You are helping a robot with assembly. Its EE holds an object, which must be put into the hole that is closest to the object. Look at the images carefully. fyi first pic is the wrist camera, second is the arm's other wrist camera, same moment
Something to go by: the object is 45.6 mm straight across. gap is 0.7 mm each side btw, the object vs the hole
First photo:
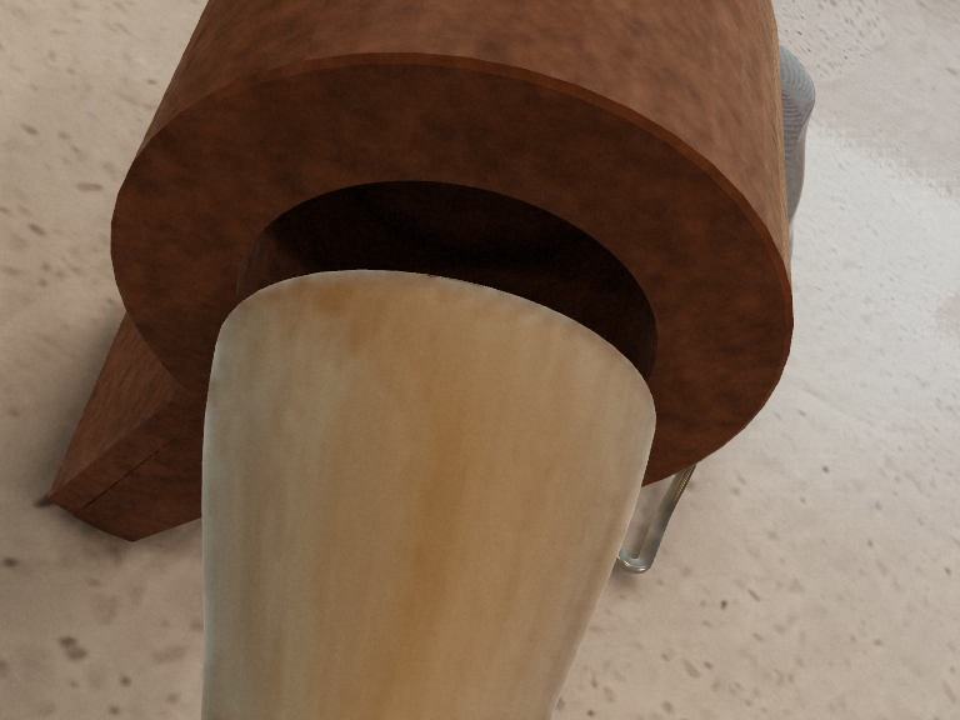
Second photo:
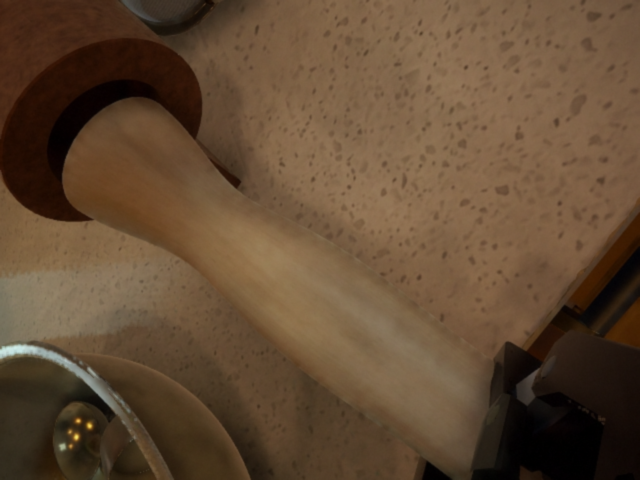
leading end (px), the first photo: (439, 365)
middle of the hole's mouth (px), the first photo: (444, 335)
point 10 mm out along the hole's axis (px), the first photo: (431, 408)
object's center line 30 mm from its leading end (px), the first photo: (383, 649)
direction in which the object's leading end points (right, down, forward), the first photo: [0.16, -0.89, 0.43]
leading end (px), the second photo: (114, 153)
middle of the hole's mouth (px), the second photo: (113, 139)
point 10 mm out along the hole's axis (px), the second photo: (128, 155)
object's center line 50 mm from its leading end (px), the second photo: (222, 233)
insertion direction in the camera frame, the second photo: [-0.66, -0.63, 0.40]
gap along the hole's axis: 7.1 mm
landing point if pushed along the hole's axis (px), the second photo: (103, 141)
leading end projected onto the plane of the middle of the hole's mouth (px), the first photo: (449, 315)
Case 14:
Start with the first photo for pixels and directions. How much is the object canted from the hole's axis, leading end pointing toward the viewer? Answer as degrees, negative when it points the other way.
12
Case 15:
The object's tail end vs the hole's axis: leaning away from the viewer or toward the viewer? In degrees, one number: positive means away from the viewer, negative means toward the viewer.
12
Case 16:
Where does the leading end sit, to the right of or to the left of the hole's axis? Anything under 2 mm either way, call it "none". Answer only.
none
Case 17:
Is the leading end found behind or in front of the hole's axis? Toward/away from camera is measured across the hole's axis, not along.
in front
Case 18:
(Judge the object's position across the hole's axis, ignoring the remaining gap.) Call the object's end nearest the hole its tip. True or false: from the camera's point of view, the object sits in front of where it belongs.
True
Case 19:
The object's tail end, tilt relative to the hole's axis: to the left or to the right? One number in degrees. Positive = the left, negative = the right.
0
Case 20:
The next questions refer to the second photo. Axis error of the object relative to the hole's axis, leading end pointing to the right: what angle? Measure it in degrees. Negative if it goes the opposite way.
-10
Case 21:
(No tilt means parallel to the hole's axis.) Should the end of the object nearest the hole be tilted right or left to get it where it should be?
right
